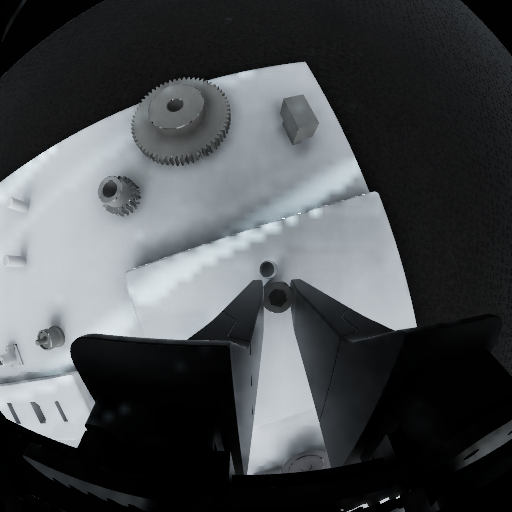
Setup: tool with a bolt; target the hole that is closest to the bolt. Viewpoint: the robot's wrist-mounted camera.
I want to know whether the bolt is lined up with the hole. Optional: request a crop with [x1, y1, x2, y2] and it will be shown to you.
[210, 230, 310, 330]
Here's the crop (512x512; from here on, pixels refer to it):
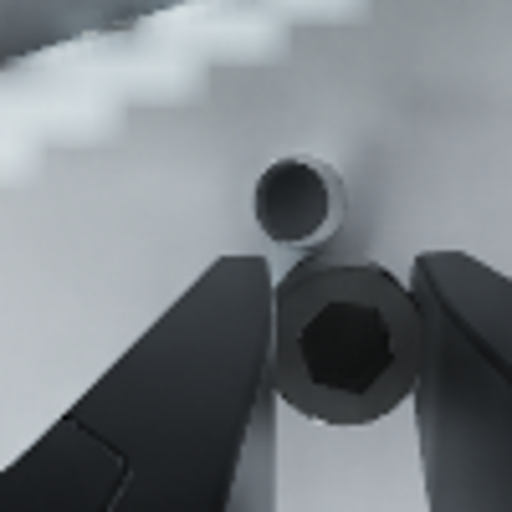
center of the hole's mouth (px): (300, 200)
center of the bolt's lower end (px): (321, 295)
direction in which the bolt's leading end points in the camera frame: [0.00, -0.02, 1.00]
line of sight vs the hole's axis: 6°
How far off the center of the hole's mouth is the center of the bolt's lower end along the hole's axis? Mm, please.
Hard to tell from nearly end-on: about 0 to 12 mm. A look from the side would help.
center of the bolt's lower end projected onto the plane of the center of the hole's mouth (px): (320, 294)
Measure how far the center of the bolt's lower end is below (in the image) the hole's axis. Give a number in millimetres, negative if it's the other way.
9.3
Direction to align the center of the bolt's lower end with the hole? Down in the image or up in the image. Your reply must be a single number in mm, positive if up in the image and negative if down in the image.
9.3
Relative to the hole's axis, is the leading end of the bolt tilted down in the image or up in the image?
up
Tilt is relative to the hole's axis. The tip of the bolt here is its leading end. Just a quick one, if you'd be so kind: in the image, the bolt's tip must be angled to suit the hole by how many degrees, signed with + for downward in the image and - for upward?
+5°
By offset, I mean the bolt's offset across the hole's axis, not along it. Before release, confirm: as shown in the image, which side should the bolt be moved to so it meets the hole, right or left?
Left
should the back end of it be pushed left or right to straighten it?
right
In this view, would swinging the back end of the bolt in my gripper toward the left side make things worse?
Yes
